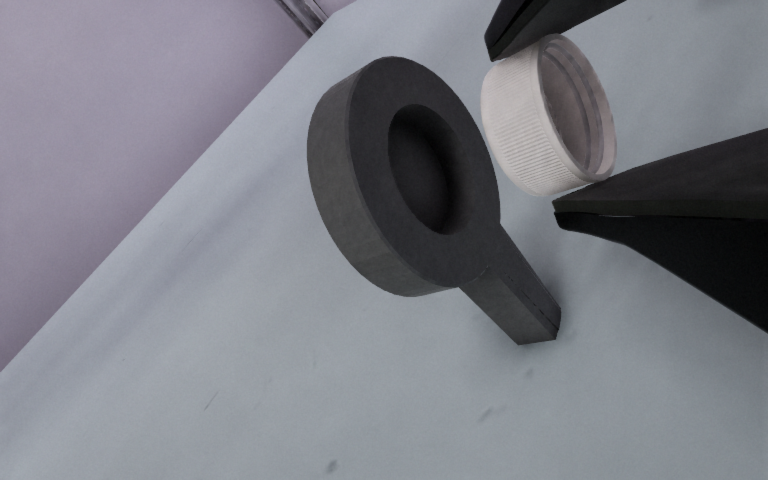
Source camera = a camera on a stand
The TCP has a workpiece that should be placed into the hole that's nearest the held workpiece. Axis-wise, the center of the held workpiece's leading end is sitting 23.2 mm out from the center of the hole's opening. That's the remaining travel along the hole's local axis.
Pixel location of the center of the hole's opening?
[434, 168]

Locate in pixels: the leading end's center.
[519, 131]

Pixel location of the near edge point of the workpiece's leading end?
[485, 145]

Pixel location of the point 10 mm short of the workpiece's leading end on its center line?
[562, 114]

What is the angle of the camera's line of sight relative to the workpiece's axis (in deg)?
62

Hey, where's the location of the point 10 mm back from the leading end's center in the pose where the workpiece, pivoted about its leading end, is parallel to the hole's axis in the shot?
[563, 113]

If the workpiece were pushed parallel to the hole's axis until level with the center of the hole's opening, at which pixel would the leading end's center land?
[433, 167]

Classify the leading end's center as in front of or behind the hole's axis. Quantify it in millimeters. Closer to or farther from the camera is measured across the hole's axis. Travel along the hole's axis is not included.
0.1 mm in front

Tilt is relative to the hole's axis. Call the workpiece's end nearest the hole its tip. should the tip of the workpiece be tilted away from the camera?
no

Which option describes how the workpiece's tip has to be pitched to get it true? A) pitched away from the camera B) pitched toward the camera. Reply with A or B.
B
